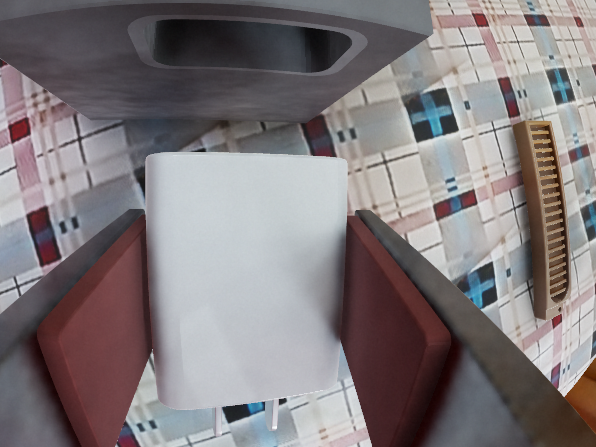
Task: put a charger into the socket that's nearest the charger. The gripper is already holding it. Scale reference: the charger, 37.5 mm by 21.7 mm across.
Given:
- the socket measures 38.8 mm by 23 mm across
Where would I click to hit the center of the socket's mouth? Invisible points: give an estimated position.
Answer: (246, 48)
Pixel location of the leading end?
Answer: (244, 158)
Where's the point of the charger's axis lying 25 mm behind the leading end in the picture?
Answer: (244, 285)
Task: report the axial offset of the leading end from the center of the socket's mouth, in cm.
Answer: 2.21
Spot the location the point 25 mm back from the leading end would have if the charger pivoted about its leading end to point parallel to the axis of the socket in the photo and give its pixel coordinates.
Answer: (242, 286)
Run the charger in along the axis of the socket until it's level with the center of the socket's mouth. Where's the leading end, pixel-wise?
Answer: (246, 53)
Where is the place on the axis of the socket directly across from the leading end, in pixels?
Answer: (244, 157)
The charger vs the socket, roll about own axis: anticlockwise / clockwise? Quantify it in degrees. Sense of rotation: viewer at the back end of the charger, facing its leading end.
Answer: 7.5° clockwise
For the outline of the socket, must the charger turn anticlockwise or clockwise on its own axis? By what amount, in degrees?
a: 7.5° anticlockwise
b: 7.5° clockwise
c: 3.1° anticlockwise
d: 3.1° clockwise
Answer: a
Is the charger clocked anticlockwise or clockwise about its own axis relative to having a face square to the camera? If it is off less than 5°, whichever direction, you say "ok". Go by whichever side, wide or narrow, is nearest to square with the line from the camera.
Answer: Clockwise
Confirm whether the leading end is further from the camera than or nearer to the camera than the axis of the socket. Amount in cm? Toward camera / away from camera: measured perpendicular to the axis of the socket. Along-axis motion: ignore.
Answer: 0.25 cm further
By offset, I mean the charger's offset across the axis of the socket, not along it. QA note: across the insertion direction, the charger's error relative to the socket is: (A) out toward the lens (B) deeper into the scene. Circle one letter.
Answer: B
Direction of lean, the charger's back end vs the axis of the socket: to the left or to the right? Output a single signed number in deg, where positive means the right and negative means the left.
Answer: 1.0
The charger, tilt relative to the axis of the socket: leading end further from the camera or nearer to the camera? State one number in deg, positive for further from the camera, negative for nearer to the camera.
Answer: -0.7
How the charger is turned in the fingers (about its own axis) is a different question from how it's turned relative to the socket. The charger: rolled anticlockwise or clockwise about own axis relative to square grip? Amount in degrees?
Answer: 15.6° clockwise
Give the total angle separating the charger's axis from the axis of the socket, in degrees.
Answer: 1.2
